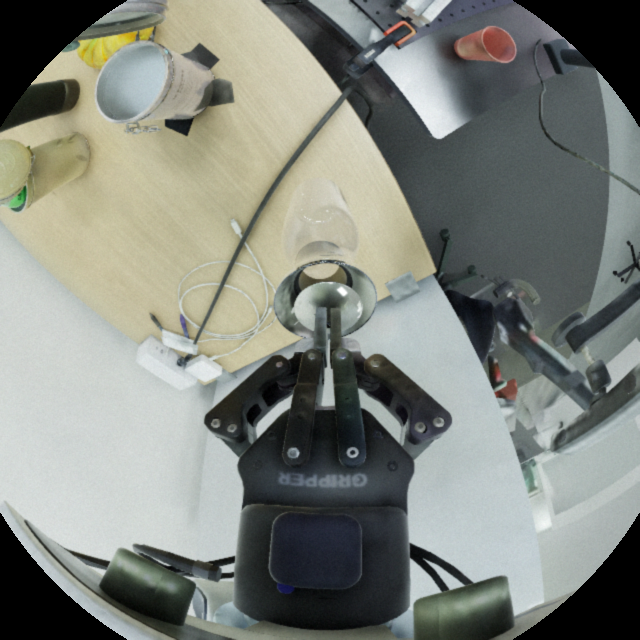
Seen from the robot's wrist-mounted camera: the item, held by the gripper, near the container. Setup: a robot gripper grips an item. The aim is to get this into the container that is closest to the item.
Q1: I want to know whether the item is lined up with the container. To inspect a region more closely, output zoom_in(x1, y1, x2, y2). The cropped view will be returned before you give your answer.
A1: zoom_in(210, 180, 410, 380)
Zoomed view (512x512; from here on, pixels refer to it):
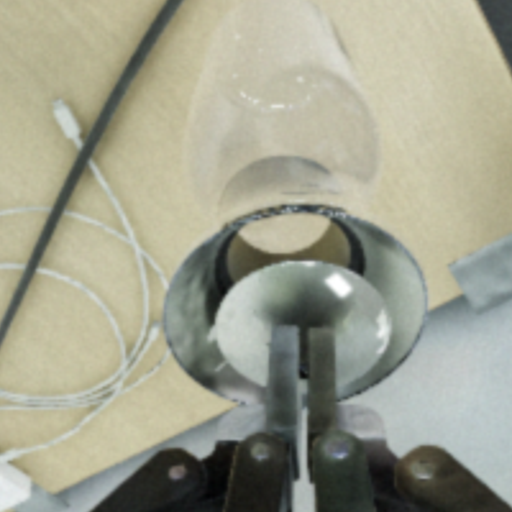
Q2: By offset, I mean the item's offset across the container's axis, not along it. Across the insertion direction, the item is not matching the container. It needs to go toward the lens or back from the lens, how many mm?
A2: Back from the lens, 4.2 mm.
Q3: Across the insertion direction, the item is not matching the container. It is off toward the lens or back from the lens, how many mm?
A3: Toward the lens, 4.2 mm.
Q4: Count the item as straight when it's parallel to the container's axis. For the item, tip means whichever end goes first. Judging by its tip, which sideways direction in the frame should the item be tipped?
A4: Left
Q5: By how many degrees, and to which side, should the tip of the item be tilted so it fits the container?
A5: 4° to the left
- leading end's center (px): [302, 316]
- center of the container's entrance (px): [298, 322]
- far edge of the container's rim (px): [307, 405]
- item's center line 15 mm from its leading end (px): [303, 351]
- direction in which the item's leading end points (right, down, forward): [0.01, -0.70, 0.72]
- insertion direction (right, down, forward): [-0.05, -0.71, 0.70]
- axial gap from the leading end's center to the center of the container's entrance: 2.3 mm
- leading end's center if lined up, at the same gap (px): [298, 327]
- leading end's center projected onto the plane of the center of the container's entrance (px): [302, 311]
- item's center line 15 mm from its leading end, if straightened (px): [306, 351]
